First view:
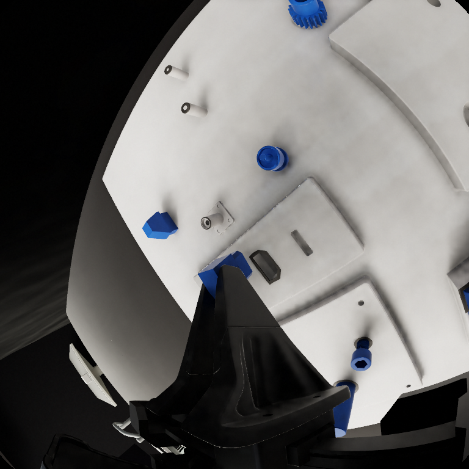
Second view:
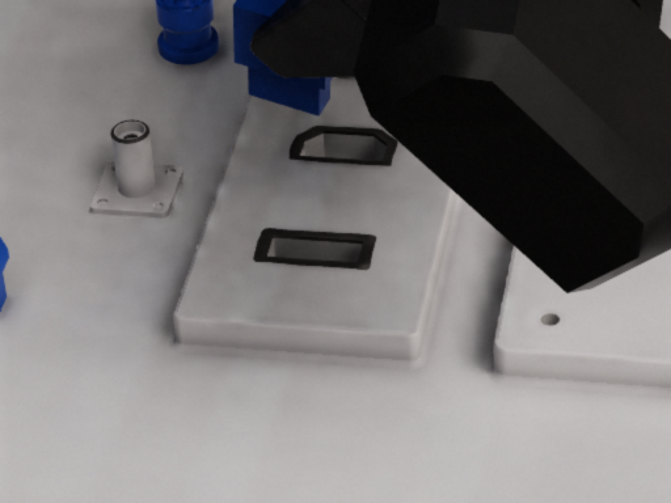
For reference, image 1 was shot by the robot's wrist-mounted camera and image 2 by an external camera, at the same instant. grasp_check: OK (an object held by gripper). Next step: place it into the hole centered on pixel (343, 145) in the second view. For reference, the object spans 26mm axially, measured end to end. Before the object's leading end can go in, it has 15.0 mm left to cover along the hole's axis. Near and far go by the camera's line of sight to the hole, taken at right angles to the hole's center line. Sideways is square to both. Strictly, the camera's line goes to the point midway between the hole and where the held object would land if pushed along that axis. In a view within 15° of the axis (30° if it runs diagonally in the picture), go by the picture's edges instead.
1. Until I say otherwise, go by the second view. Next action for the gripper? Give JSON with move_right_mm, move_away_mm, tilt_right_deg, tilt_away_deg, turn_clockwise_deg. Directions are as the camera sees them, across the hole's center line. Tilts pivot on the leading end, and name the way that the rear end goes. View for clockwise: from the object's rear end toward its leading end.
{"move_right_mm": 10.5, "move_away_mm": 0.5, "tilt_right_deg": -3, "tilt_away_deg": 8, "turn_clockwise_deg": 0}
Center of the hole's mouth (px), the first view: [266, 266]
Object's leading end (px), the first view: [242, 263]
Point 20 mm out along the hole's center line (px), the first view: [252, 279]
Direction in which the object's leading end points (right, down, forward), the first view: [0.52, -0.39, 0.76]
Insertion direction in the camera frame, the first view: [0.50, -0.25, 0.83]
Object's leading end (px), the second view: [291, 93]
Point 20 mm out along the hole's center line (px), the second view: [339, 69]
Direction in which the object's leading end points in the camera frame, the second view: [-0.01, 0.69, 0.72]
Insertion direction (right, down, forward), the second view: [0.05, 0.79, 0.61]
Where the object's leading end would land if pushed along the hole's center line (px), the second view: [295, 150]
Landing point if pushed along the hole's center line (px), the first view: [253, 255]
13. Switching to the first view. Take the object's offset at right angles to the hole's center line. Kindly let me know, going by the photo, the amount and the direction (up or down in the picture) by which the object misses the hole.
Up, 10.4 mm
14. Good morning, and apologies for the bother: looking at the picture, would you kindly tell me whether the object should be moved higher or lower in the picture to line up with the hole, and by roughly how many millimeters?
Lower, by 10.4 mm
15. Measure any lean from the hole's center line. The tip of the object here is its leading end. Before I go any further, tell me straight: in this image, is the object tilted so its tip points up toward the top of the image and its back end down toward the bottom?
Yes
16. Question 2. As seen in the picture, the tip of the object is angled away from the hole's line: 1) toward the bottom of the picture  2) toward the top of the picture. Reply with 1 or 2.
2
